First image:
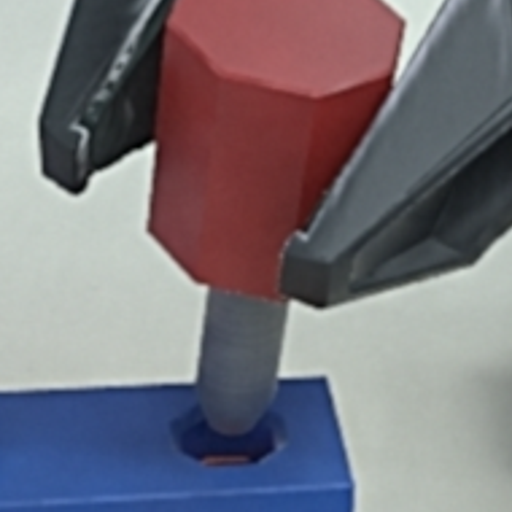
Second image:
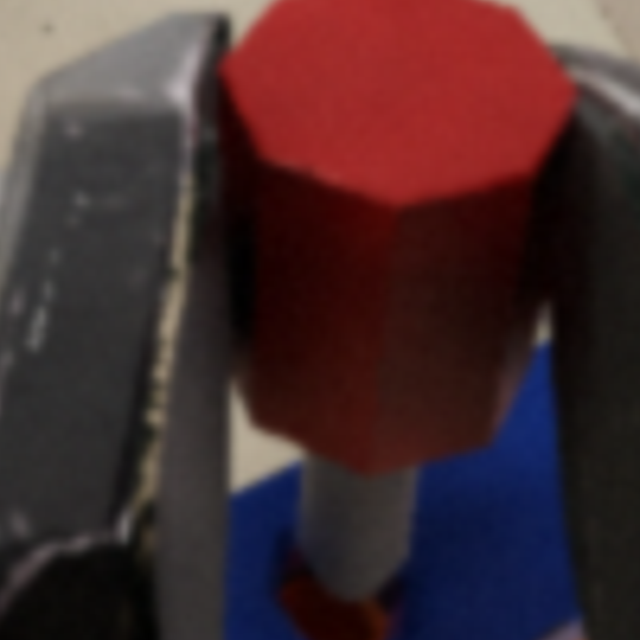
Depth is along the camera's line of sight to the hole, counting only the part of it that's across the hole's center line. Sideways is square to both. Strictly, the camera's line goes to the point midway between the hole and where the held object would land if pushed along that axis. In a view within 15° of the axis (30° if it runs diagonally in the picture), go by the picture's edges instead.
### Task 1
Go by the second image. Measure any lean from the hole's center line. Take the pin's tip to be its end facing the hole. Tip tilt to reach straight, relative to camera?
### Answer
2° away from the camera.
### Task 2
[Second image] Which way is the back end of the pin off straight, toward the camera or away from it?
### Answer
Away from the camera, by 2°.
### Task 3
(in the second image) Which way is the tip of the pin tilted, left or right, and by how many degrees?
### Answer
Right, 13 degrees
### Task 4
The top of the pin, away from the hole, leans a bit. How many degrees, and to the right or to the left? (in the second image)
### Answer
13° to the left
